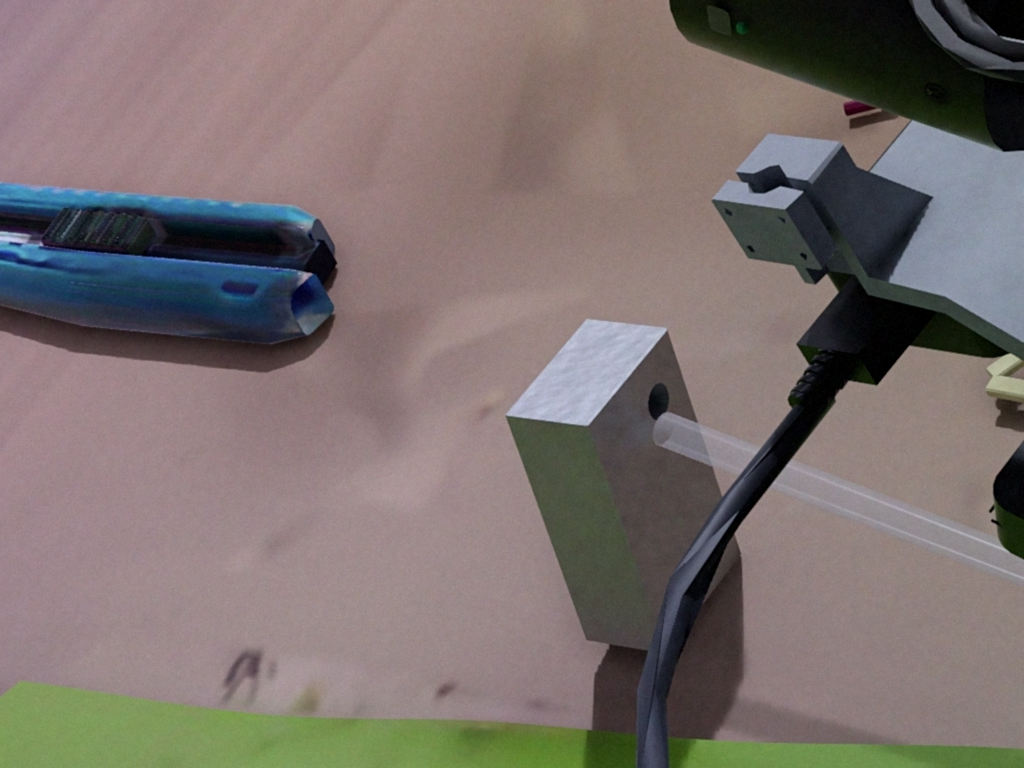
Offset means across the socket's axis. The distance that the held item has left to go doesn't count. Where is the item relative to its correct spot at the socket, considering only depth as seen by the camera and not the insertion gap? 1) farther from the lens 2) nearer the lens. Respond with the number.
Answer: 2
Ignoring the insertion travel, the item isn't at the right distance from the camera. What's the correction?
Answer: Move it farther from the camera.
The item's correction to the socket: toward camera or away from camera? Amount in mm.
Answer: Away from camera, 2 mm.
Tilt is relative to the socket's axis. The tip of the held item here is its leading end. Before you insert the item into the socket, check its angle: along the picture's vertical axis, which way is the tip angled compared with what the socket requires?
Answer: Up
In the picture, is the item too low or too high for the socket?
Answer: It's too low in the picture.
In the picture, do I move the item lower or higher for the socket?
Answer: Move it higher in the picture.
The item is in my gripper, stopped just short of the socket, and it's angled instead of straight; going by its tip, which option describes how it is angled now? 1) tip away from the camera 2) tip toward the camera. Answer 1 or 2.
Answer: 1
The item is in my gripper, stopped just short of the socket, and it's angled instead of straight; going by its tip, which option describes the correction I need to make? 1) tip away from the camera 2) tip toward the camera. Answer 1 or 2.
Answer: 2
